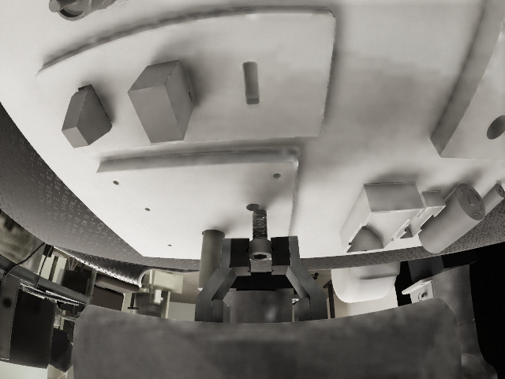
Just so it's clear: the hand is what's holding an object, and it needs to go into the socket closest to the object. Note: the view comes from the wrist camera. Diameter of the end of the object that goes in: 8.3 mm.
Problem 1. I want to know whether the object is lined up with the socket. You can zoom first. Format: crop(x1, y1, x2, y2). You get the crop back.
crop(200, 180, 300, 280)
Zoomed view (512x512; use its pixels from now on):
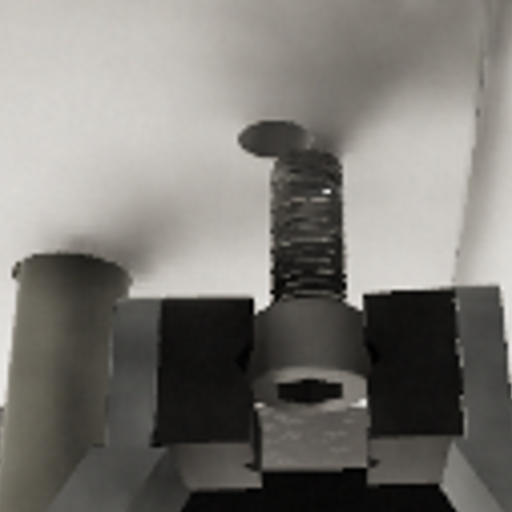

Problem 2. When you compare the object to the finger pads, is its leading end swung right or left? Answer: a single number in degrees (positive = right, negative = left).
0

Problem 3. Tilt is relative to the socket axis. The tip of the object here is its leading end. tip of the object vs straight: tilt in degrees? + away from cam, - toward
+3°

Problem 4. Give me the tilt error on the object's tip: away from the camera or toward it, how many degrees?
Away from the camera, 3°

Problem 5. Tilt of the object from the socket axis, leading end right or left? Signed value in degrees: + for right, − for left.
0

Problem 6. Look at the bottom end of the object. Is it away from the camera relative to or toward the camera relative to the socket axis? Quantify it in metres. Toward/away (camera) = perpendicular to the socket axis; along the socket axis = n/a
Away, 0.002 m

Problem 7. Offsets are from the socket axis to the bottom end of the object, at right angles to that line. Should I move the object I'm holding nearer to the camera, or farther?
I should move it nearer.

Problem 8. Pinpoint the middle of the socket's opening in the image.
(275, 141)

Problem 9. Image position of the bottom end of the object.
(306, 166)

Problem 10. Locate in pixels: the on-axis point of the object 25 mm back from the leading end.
(309, 364)

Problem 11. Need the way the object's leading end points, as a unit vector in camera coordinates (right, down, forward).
[0.00, -0.78, 0.63]

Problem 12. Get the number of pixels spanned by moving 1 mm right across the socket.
8.7

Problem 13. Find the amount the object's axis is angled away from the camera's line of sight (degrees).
57 degrees

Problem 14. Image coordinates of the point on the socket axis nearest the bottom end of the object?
(275, 158)

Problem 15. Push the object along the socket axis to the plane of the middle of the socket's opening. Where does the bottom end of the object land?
(306, 148)

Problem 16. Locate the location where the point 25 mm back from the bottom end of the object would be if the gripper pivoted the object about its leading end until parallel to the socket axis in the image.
(307, 369)

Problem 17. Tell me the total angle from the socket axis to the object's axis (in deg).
3 degrees
